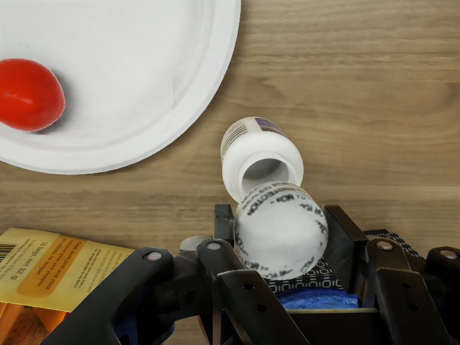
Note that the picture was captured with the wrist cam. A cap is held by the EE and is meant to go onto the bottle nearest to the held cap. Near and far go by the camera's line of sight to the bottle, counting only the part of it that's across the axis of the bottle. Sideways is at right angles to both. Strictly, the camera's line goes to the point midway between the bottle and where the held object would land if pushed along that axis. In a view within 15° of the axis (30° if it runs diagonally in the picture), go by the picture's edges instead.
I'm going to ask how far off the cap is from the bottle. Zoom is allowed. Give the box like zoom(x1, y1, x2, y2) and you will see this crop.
zoom(150, 110, 340, 300)
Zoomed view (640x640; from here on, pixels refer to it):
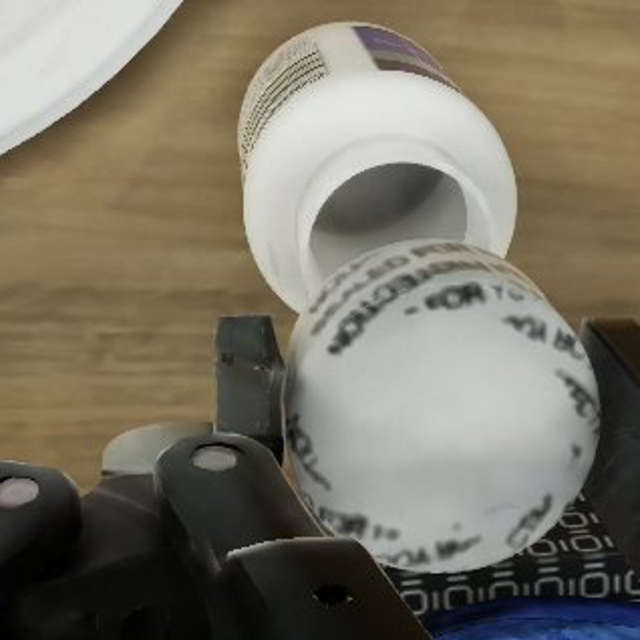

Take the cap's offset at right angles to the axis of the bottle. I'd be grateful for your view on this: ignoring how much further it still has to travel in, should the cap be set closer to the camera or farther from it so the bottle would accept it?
closer
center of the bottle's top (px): [398, 251]
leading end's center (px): [424, 374]
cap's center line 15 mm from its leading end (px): [446, 422]
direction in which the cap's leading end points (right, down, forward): [-0.06, -0.27, 0.96]
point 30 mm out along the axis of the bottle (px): [430, 325]
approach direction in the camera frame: [-0.04, -0.29, 0.96]
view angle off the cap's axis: 25 deg
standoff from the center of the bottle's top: 29.5 mm
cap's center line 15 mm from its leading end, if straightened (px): [444, 425]
